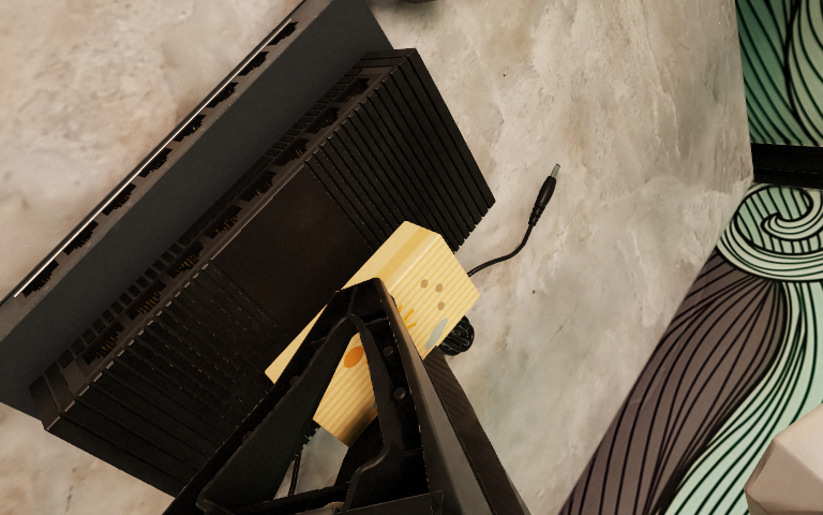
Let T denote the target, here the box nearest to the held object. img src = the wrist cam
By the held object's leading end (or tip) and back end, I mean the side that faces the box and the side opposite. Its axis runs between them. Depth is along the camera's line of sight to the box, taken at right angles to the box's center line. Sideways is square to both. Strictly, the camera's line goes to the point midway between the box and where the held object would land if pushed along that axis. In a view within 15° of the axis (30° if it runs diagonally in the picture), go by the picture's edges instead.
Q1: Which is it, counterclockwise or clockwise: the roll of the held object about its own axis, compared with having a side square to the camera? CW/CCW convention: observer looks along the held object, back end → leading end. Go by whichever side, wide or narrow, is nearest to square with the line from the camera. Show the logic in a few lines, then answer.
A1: Across its leading end, its midline runs from [294, 396] to [426, 250]
Square to the camera, that would run from [305, 403] to [418, 241]
So it's rolled about 9° clockwise
Answer: clockwise

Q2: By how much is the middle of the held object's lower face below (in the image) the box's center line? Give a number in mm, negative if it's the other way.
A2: 4.5

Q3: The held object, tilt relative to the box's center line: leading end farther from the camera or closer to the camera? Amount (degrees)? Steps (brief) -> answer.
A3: If it were straight, the held object would be seen about 41° from end-on
It's seen about 40° from end-on
Its back end leans 41 - 40 = 1° closer to the camera, so its leading end points farther from the camera
Answer: farther, 1 deg

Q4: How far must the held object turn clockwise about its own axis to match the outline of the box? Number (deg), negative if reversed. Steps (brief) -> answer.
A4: Across its leading end, its midline runs from [294, 396] to [426, 250]
Matched to the box, that would run from [293, 396] to [427, 250]
So it's rolled about 1° counterclockwise
Answer: 1

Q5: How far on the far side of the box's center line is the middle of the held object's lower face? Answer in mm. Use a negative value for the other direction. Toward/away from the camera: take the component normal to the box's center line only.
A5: 8.4

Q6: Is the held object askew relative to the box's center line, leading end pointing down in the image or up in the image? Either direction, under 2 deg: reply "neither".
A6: up

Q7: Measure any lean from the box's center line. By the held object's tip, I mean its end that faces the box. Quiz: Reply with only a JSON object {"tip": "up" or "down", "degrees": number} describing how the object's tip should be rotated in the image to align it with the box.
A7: {"tip": "down", "degrees": 5}
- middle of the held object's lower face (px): [363, 320]
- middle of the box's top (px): [329, 287]
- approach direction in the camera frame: [-0.65, -0.22, 0.73]
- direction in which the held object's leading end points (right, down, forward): [-0.59, -0.28, 0.75]
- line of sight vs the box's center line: 37 deg
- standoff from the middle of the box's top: 11.1 mm
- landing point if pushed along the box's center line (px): [342, 309]
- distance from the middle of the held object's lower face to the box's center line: 9.6 mm
